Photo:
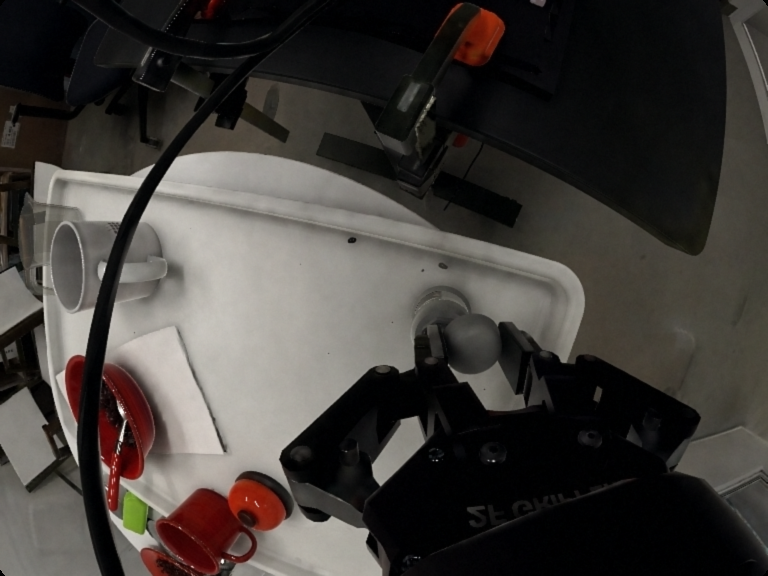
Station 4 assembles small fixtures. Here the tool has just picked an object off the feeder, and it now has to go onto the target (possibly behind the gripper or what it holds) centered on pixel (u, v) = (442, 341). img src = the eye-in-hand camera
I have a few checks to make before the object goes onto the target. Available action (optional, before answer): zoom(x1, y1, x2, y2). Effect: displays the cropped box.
zoom(370, 260, 540, 430)
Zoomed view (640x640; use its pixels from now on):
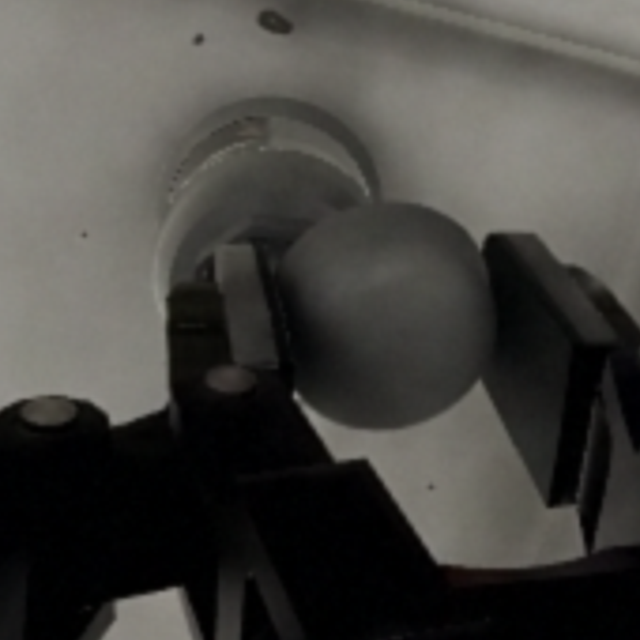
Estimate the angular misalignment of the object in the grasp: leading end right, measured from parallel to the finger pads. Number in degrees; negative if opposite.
0
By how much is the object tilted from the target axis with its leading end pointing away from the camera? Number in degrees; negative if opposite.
-15
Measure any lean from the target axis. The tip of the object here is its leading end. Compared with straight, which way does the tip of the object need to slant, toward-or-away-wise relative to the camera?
Away from the camera
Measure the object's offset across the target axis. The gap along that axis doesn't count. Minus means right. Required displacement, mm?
14.7 mm
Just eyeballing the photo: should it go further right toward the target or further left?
It should go further left.
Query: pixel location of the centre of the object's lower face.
[378, 304]
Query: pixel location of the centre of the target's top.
[272, 308]
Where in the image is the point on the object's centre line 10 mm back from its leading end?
[392, 344]
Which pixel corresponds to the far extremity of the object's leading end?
[388, 395]
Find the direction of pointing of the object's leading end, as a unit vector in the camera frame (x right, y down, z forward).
[0.05, -0.38, 0.92]
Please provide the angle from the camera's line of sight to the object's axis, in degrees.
33°
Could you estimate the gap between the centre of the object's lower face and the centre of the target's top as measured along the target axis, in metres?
0.0087 m
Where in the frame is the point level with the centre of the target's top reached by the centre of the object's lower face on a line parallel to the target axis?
[373, 286]
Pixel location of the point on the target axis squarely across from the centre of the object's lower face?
[272, 326]
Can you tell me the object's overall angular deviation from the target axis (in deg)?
16°
